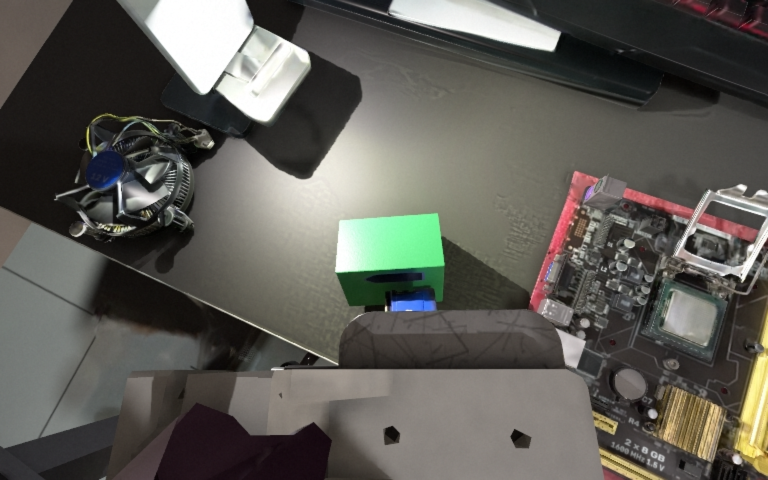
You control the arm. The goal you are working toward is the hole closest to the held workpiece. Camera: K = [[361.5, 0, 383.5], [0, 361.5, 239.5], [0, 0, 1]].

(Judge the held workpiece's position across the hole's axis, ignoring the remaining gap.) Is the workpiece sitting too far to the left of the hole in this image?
No

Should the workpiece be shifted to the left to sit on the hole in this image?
Yes

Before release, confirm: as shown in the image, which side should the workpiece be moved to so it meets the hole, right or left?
Left

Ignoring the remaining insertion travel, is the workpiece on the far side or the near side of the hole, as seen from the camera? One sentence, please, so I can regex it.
It is on the far side.

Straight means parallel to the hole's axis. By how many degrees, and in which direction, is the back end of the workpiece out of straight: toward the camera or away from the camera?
14.5°, toward the camera
